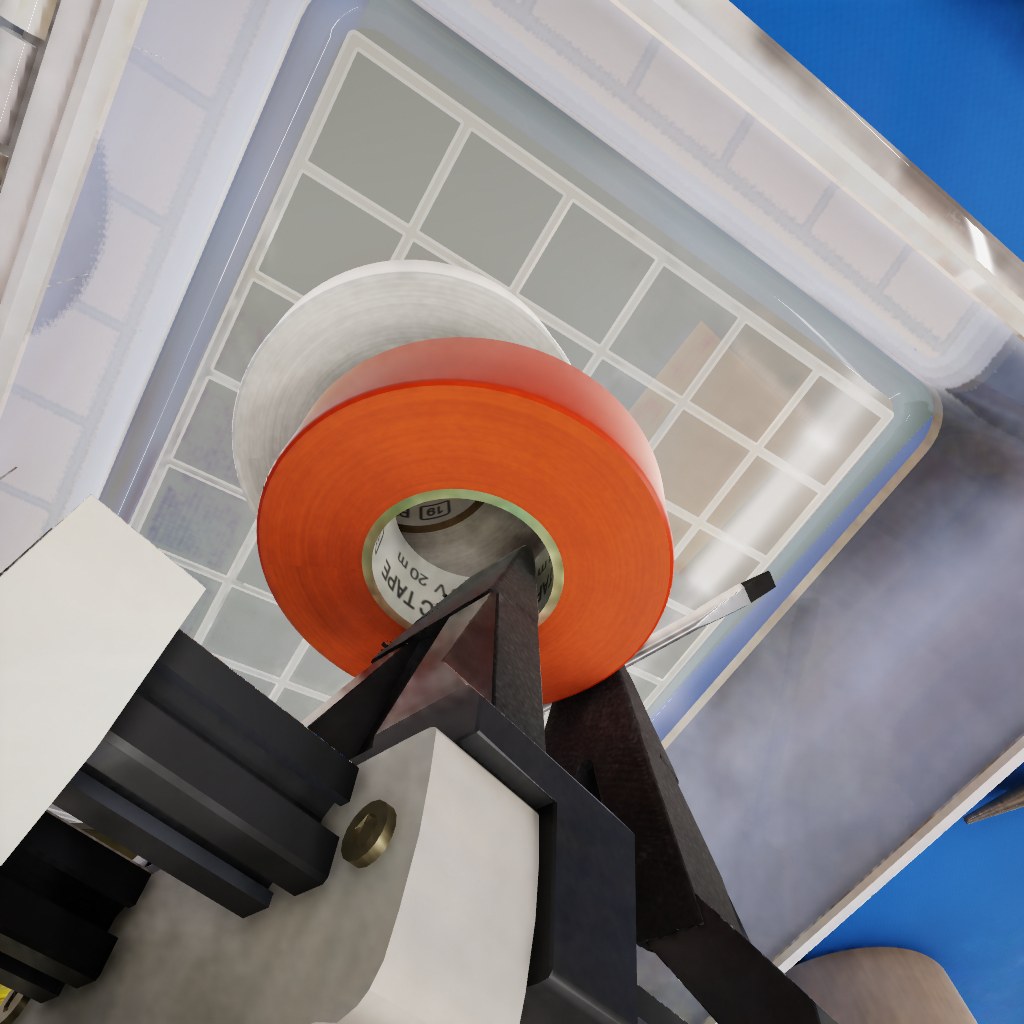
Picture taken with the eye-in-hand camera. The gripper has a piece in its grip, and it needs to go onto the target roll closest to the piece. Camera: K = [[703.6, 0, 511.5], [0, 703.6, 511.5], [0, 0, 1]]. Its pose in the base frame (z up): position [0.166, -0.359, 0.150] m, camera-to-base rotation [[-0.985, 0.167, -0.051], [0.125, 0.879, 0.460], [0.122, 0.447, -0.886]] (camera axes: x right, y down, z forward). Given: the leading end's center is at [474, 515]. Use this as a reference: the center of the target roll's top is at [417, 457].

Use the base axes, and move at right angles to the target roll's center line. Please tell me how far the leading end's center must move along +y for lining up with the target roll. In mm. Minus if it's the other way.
-9.6
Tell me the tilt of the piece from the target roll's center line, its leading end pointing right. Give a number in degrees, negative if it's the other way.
11
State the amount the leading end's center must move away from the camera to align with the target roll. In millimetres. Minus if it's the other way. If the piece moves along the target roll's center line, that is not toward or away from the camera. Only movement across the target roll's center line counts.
-8.8
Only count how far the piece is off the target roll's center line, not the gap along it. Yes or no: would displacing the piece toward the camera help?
Yes
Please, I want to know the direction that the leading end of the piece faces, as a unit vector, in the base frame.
[-0.21, -0.11, -0.97]
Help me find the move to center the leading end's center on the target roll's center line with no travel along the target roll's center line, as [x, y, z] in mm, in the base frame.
[9.7, -9.6, 0.0]
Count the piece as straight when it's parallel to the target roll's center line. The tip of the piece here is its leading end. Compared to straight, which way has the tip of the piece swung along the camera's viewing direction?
Toward the camera
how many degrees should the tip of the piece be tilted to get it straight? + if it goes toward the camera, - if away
-7°
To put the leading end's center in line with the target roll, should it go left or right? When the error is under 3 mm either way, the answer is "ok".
left
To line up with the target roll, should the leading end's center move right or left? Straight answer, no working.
left
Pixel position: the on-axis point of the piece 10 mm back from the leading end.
[468, 545]
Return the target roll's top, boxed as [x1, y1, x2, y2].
[230, 272, 590, 604]
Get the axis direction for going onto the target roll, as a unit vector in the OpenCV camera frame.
[-0.12, -0.45, 0.89]
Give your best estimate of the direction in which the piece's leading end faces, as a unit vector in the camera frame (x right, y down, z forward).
[0.07, -0.56, 0.82]
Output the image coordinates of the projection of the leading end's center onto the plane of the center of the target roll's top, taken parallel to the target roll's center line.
[470, 491]
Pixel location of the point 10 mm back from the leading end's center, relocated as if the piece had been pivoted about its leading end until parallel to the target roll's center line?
[478, 539]
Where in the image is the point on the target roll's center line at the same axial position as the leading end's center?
[417, 479]
